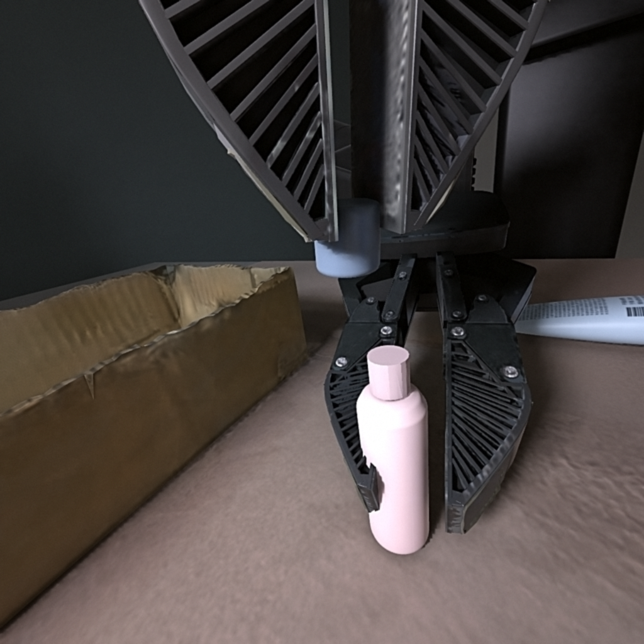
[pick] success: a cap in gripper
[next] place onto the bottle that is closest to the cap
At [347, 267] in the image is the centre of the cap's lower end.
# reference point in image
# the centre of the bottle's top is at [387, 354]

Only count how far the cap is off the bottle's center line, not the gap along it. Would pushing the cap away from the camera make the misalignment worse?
No
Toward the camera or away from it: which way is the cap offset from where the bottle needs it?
Toward
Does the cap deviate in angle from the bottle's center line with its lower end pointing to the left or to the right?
Left
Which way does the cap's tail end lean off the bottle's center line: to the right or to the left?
Right
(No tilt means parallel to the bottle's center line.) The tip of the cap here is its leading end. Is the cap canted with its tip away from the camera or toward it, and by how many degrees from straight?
Tip away from the camera, 6°
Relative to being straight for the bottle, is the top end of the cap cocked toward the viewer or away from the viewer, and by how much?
Toward the viewer, 6°
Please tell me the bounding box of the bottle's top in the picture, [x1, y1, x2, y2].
[367, 345, 408, 365]
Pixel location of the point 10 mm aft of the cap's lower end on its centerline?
[346, 225]
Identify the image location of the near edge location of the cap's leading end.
[346, 279]
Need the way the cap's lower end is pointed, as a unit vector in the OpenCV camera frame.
[0.07, 0.87, 0.48]
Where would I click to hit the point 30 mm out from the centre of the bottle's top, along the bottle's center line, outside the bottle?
[380, 246]
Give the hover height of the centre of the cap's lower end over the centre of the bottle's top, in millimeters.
26
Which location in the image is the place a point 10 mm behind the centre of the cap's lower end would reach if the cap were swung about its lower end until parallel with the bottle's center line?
[343, 225]
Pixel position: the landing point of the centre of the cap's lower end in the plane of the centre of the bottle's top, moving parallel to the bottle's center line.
[357, 361]
